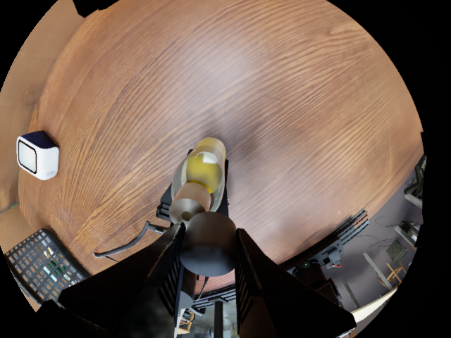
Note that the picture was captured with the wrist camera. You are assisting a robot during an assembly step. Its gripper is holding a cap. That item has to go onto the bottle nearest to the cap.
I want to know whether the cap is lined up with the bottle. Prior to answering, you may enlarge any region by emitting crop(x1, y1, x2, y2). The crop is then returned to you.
crop(120, 150, 270, 300)
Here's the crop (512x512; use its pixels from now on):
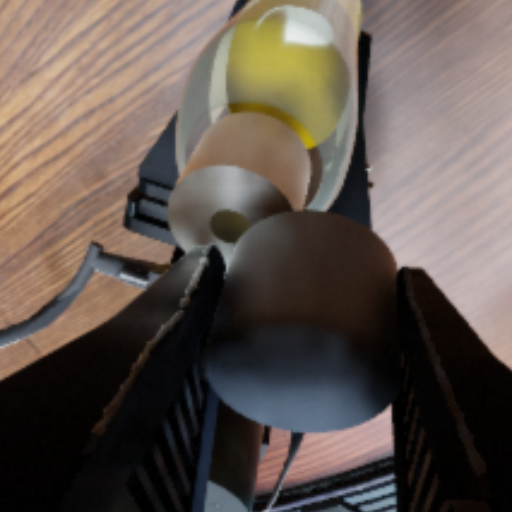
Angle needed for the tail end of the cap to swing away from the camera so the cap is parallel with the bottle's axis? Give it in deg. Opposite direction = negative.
-2
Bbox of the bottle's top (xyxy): [166, 167, 296, 279]
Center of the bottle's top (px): [229, 226]
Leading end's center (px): [313, 277]
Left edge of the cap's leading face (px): [231, 257]
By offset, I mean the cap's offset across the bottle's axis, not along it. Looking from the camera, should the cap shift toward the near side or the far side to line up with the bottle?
Near side
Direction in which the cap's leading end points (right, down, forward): [0.01, -0.35, 0.94]
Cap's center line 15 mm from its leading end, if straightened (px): [306, 332]
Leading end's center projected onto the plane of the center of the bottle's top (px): [315, 263]
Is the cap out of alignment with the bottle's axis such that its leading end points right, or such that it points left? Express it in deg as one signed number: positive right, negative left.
0
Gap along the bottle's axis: 4 mm
